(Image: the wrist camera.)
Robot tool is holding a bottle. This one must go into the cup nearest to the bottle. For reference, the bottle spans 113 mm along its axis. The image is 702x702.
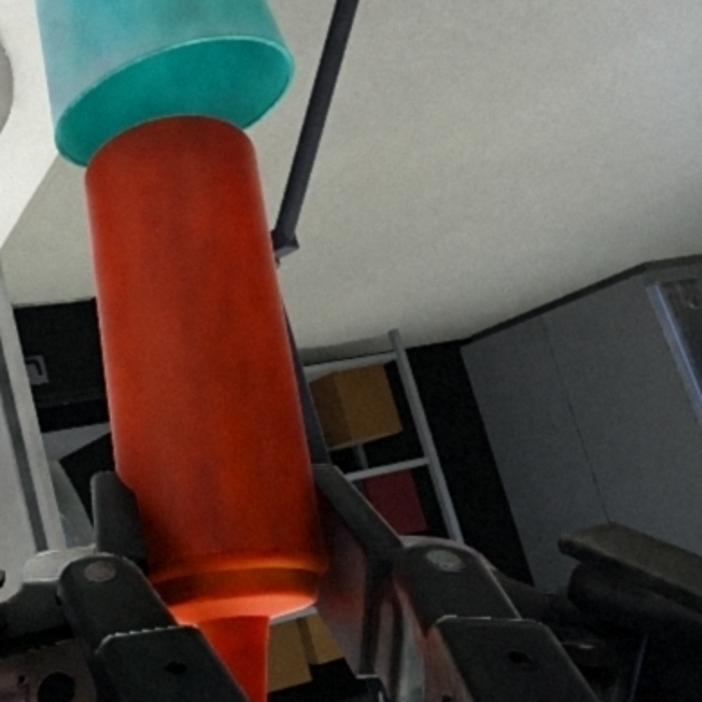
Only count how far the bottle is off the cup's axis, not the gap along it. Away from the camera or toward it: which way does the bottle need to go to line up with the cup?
toward

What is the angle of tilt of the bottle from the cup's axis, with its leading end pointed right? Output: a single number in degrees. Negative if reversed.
+5.9

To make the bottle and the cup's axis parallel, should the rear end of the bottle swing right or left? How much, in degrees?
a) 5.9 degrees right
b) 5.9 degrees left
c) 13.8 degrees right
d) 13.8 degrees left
a

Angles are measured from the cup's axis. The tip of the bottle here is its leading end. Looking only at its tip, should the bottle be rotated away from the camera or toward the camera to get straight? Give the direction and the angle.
Toward the camera, 12.8°

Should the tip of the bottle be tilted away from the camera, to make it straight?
No
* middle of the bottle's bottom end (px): (168, 168)
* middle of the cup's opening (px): (172, 112)
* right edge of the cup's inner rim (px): (290, 71)
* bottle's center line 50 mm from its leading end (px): (199, 388)
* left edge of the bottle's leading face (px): (86, 188)
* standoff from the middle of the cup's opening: 0.68 cm
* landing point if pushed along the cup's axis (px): (160, 138)
